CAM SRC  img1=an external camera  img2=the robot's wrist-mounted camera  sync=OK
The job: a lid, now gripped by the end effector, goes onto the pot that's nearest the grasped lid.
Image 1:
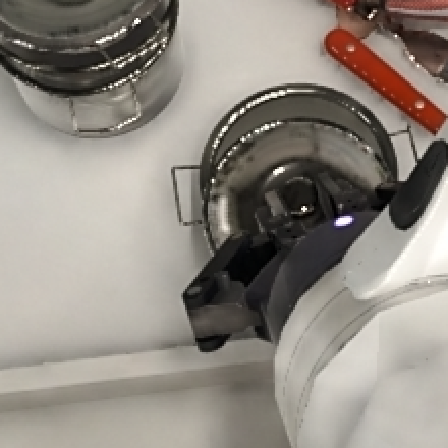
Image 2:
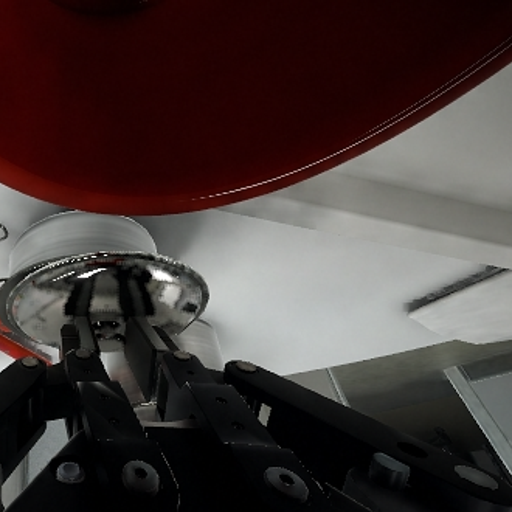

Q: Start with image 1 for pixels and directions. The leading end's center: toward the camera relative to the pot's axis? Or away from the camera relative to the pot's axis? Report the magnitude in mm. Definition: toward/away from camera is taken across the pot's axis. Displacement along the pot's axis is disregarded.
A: 21.6 mm toward
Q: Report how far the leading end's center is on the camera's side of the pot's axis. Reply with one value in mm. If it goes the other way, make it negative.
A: 21.6
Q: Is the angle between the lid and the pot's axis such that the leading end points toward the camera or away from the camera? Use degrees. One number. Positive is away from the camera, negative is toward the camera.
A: -0.6
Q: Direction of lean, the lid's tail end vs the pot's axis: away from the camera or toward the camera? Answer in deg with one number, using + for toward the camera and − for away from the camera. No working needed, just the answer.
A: -0.6
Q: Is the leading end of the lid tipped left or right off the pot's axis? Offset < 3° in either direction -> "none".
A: none
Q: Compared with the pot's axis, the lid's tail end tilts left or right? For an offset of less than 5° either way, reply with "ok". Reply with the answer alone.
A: ok
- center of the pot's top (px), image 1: (299, 172)
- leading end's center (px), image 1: (300, 207)
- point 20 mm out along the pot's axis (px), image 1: (298, 158)
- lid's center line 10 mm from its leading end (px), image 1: (299, 201)
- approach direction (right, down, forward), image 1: [-0.07, 0.43, 0.90]
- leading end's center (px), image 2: (102, 309)
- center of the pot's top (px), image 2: (84, 313)
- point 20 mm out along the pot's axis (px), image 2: (86, 346)
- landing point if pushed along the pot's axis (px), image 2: (101, 293)
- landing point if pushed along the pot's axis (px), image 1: (300, 213)
